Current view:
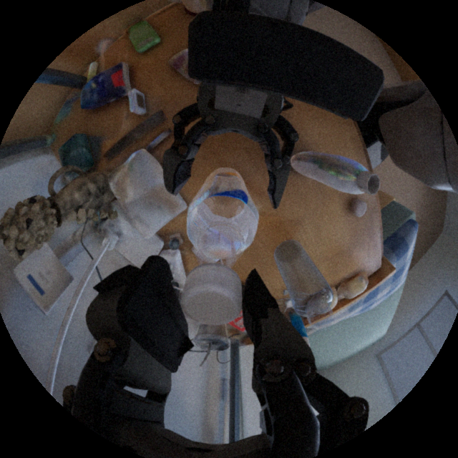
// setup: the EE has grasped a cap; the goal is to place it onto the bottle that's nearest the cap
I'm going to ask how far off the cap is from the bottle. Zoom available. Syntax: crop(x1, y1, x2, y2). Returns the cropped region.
crop(170, 230, 270, 330)
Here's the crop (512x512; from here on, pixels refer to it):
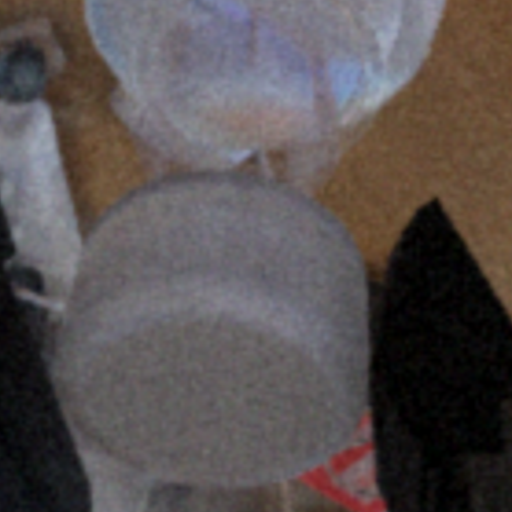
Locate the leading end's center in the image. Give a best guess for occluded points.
[222, 283]
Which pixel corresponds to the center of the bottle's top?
[234, 149]
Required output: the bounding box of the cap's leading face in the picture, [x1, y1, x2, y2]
[82, 166, 365, 376]
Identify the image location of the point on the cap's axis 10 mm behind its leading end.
[214, 350]
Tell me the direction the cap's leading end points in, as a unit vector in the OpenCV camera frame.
[0.00, -0.38, 0.92]
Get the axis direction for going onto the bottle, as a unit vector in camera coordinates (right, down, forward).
[0.00, -0.45, 0.90]
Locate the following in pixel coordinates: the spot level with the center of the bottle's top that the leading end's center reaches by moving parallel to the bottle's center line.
[231, 190]
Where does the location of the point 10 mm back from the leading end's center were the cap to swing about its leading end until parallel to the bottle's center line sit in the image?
[215, 355]
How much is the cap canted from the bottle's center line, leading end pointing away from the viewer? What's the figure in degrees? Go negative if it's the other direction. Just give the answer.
4
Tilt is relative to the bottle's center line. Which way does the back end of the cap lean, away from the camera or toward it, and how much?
Toward the camera, 4 degrees.
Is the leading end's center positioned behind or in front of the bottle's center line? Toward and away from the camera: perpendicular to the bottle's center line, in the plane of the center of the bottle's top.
behind
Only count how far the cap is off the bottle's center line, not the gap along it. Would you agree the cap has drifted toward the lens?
No
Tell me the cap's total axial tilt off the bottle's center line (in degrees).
4 deg
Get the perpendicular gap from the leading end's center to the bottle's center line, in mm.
6.1 mm
